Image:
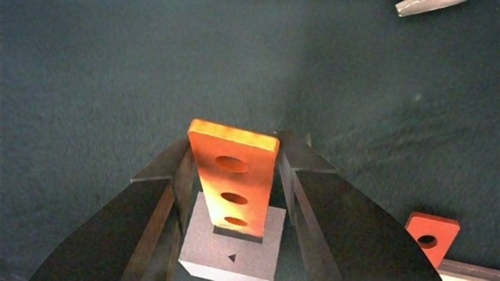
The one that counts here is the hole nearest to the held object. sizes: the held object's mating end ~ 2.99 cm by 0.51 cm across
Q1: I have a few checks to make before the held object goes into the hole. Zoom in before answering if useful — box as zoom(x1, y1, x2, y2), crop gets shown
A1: zoom(160, 120, 300, 260)
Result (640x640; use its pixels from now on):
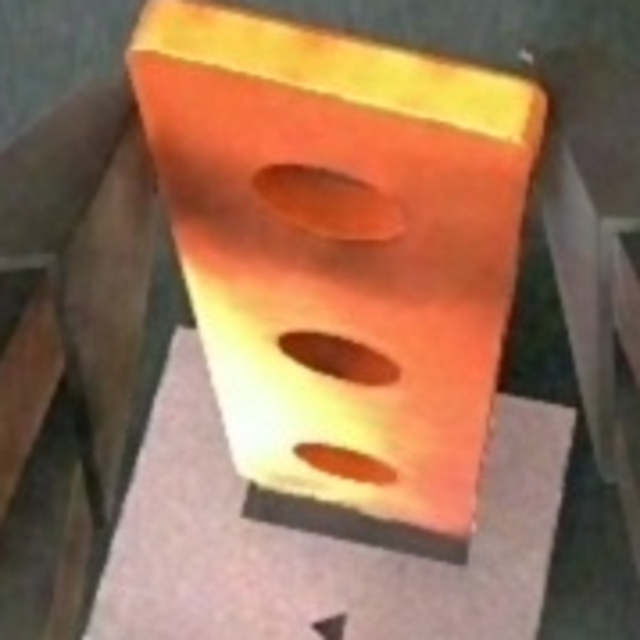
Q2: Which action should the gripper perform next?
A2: Twist the held object 2° counterclockwise, as seen from its tail end. Then push it straight in.
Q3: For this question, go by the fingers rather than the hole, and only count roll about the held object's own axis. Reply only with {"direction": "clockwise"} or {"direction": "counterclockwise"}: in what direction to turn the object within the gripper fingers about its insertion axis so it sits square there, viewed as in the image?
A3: {"direction": "counterclockwise"}
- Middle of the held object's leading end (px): [357, 488]
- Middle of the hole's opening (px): [357, 519]
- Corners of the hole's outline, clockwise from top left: [251, 472], [475, 521], [466, 567], [240, 517]
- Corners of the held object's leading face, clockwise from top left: [252, 439], [475, 498], [465, 537], [240, 477]
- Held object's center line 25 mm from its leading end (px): [354, 427]
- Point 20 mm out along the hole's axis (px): [353, 478]
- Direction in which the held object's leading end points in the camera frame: [-0.02, 0.48, 0.88]
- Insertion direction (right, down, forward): [0.00, 0.47, 0.88]
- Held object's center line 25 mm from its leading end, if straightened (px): [351, 428]
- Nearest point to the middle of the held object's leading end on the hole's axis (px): [354, 485]
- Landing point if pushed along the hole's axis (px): [360, 521]
